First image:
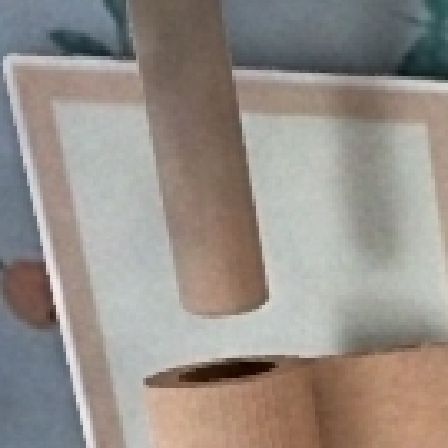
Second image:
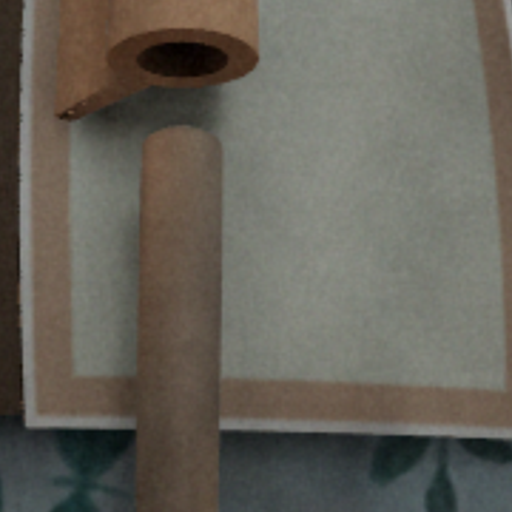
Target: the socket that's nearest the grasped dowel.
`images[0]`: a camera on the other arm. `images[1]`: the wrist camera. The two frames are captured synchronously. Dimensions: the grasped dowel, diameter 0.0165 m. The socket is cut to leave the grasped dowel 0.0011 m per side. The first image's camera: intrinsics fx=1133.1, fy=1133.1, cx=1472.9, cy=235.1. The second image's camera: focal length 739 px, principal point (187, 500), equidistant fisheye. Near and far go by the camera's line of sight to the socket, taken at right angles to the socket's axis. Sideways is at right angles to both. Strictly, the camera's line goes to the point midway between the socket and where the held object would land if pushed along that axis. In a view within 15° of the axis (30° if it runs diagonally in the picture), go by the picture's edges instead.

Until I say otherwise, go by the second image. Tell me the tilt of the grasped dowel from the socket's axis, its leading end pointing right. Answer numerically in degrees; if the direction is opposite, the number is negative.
+0.8

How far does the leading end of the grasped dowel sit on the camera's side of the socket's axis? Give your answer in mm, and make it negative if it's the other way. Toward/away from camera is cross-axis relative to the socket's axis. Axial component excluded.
-2.1

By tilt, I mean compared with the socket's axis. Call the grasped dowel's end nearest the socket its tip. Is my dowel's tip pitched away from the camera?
Yes.

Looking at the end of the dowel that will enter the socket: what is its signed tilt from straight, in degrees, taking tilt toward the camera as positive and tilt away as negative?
-1.6°

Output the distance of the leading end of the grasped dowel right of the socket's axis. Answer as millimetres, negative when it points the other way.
+0.1
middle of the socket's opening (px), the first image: (228, 371)
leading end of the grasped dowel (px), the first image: (228, 315)
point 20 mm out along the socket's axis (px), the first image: (218, 300)
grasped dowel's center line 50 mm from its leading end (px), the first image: (197, 133)
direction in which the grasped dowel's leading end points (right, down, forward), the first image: [-0.06, 0.98, 0.20]
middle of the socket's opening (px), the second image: (182, 60)
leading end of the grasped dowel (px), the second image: (182, 130)
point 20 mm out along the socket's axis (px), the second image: (182, 148)
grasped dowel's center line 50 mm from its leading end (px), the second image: (178, 371)
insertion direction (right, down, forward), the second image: [0.00, -0.99, -0.17]
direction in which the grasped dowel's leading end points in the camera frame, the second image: [0.02, -0.99, -0.14]
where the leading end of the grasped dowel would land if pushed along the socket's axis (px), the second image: (183, 64)
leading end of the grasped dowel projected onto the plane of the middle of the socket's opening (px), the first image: (236, 368)
